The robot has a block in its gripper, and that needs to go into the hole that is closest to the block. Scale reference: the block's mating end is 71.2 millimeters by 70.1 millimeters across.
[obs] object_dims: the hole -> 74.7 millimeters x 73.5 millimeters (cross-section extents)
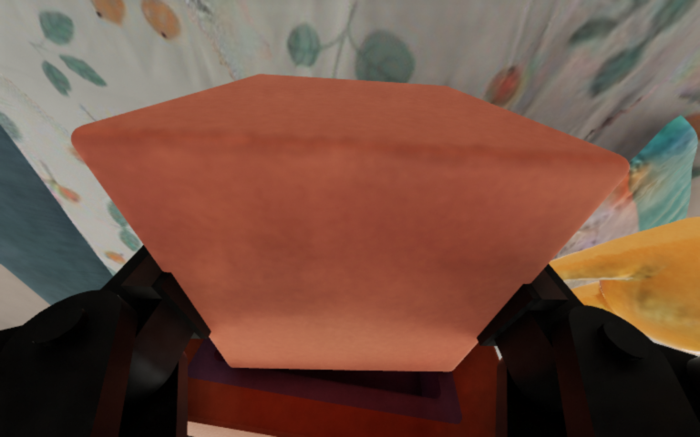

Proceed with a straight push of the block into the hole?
No. Swing the block's back end 5° right, pivoting on its leading end. Turn it 6° clockwise, as seen from its back end. Then push it straight in.
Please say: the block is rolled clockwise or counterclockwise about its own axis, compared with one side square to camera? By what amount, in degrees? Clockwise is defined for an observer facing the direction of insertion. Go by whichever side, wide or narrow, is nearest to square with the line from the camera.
Counterclockwise, 2°
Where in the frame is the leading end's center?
(344, 279)
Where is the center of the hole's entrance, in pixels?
(342, 283)
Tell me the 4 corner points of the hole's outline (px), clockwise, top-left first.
(286, 219), (413, 241), (442, 400), (210, 360)
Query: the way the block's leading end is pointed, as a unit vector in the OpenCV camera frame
[-0.05, 0.79, 0.61]
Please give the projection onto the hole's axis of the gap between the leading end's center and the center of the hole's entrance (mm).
3.2 mm
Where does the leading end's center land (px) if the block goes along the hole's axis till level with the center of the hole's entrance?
(343, 284)
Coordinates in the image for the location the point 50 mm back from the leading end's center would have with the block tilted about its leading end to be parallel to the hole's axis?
(365, 178)
